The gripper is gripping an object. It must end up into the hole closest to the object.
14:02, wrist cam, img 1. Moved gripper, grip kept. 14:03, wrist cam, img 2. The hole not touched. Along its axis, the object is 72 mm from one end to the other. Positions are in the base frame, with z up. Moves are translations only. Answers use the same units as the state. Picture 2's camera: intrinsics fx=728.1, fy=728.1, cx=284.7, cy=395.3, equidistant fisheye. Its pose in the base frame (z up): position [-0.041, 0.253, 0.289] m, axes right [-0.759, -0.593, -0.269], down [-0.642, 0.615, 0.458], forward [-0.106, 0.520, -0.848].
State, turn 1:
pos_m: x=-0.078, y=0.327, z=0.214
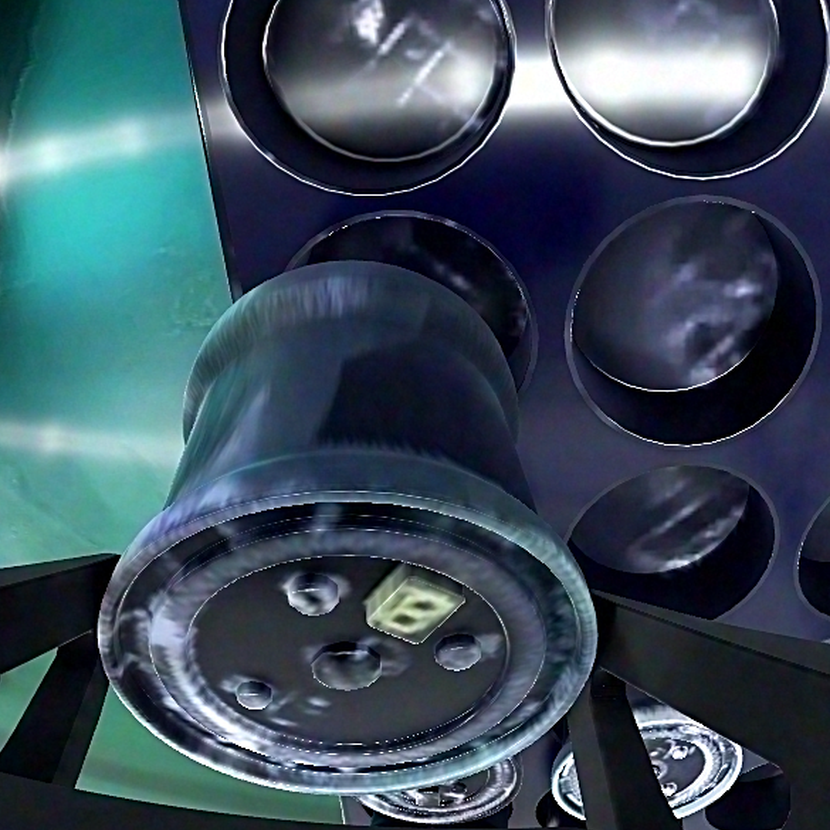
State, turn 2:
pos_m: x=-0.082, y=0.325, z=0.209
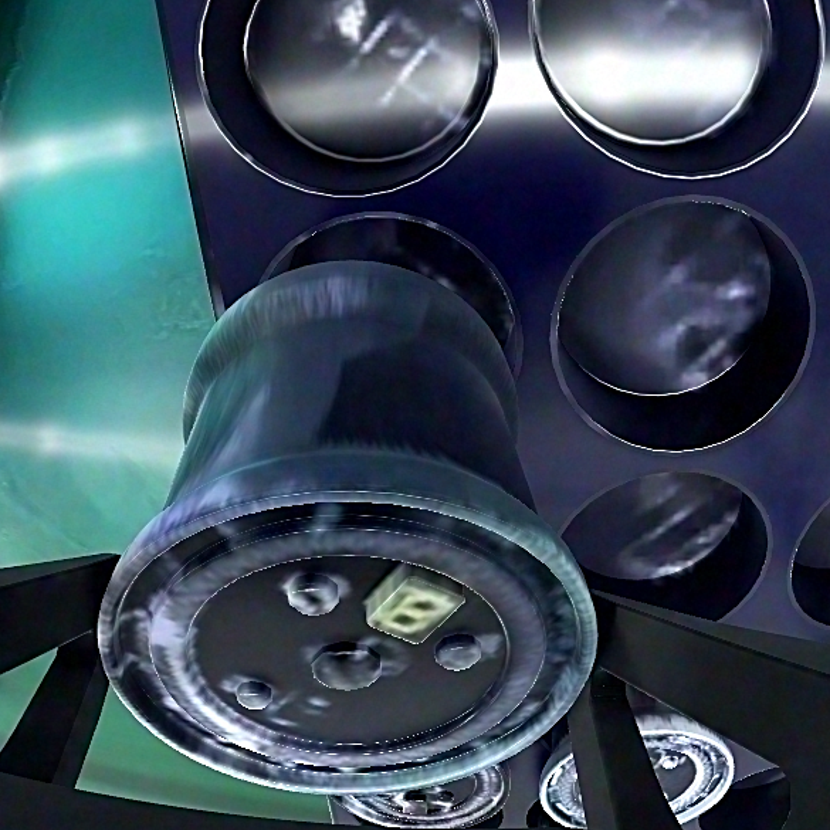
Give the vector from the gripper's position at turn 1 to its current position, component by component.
x=-0.004, y=-0.002, z=-0.005
